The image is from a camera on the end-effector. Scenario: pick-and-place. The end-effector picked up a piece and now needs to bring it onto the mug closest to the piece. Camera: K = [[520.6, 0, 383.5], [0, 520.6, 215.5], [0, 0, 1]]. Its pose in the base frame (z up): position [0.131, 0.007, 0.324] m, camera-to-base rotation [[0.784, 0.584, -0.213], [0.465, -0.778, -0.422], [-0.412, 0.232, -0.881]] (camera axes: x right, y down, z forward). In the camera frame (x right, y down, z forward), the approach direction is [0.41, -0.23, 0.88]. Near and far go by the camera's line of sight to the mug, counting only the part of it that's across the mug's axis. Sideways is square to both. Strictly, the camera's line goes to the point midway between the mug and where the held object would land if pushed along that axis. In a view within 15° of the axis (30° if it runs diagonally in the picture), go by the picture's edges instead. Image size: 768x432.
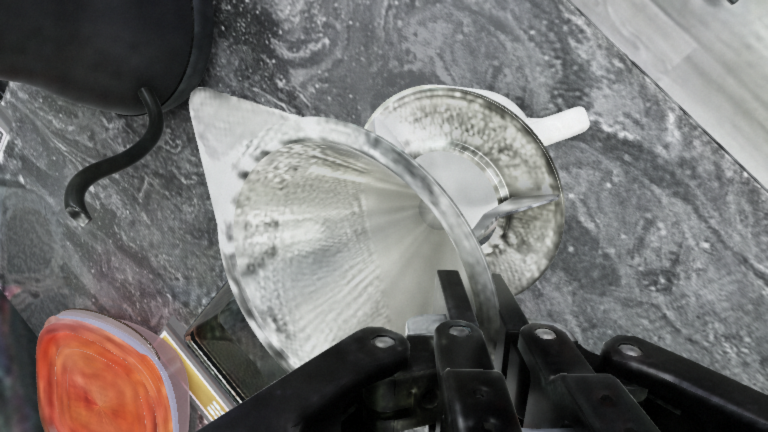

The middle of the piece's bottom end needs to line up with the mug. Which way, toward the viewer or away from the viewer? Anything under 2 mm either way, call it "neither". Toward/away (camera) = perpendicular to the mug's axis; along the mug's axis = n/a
away

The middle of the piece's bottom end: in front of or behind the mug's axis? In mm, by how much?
in front, 7.2 mm

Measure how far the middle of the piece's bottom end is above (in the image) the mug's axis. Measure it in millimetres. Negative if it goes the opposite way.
-16.5

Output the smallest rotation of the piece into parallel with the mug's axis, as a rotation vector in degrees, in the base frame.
[-11, 2, 0]

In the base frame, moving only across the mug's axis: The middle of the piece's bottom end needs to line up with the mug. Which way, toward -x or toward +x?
-x

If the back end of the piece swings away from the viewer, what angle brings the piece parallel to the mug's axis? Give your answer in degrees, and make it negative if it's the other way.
-11

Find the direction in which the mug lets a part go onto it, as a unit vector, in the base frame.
[0.00, 0.00, -1.00]

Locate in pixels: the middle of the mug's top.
(429, 171)

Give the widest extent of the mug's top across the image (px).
168 px

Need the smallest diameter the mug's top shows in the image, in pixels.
157 px

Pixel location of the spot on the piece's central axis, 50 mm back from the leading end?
(390, 246)

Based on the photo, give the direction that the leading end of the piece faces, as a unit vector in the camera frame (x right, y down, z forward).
[0.52, -0.35, 0.78]

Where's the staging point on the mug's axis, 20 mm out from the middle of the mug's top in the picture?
(414, 179)

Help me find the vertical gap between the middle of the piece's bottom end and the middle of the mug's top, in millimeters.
16.3 mm

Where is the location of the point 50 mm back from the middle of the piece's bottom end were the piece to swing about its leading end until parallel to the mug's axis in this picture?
(406, 231)

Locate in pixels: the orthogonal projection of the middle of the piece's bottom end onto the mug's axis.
(417, 177)

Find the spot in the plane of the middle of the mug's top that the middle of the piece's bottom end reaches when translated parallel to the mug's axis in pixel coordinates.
(459, 195)
